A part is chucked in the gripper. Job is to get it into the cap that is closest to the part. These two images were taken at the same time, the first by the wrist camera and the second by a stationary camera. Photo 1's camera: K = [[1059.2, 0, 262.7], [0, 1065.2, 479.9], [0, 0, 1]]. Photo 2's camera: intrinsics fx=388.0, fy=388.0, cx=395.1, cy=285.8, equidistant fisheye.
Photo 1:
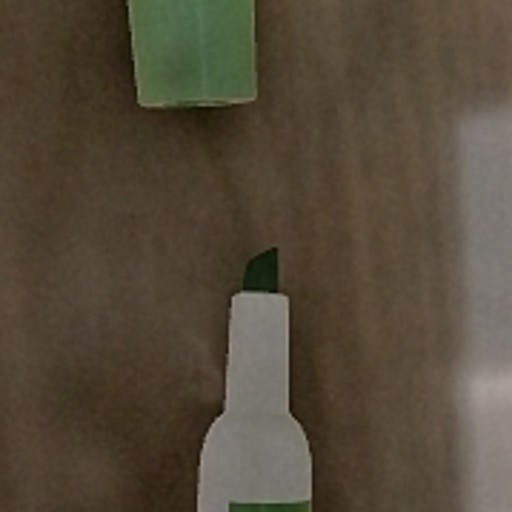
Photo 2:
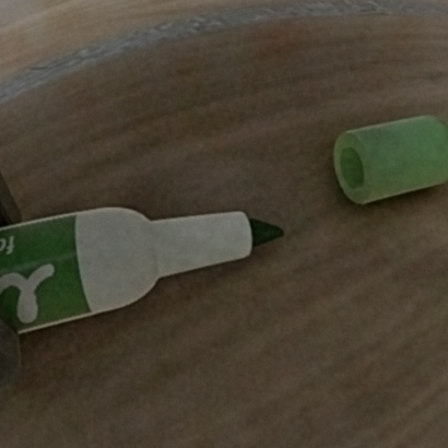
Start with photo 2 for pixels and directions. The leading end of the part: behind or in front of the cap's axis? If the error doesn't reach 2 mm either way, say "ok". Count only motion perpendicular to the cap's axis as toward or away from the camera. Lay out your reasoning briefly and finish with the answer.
Photo 2: leading end at x=281, y=230, cap at x=351, y=168
Photo 1: leading end at x=267, y=247, cap at x=197, y=102
Let g be the gap along the axis, d the offset away from photo 2's camera, and s the offset downward in photo 2
s ≈ 7.7 mm
In photo 2 it looks 15.0 mm out along the axis: 0.88 g + 0.48 d - 0.03 s = 15.0
In photo 1 it looks 8.5 mm across the axis (right is positive): -0.61 d + 0.79 s = 8.5
Solving: g = 19.5 mm, d = -4.0 mm
Answer: in front
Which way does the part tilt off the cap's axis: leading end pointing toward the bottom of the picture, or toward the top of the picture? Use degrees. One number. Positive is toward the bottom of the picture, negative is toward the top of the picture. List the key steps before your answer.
Leading end at x=281, y=230
30 mm back along its center line: x=114, y=259
If it were straight, that would be at x=124, y=291
The difference has a component of 33.3 px toward the top of the picture
At about 6.17 px/mm, that's 33.3 / 6.17 = 5.4 mm
Its tail end leans asin(5.4 / 30) = 10° that way, so its leading end points toward the bottom of the picture
Answer: +10
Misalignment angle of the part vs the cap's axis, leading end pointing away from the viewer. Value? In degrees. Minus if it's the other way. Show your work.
If it were straight, the part would be seen about 74° from end-on
It's seen about 69° from end-on
Its tail end leans 74 - 69 = 5° toward the viewer, so its leading end points away from the viewer
Answer: +5
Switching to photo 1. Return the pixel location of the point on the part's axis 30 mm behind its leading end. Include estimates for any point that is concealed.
x=261, y=461
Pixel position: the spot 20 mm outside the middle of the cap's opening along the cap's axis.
x=207, y=255
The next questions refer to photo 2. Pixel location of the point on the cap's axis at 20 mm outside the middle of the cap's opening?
x=261, y=193
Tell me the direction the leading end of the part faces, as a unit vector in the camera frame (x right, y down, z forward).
[0.78, -0.20, 0.60]
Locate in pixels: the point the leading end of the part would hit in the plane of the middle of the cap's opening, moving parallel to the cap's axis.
x=370, y=201
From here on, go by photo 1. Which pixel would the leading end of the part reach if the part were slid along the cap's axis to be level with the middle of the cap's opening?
x=260, y=100
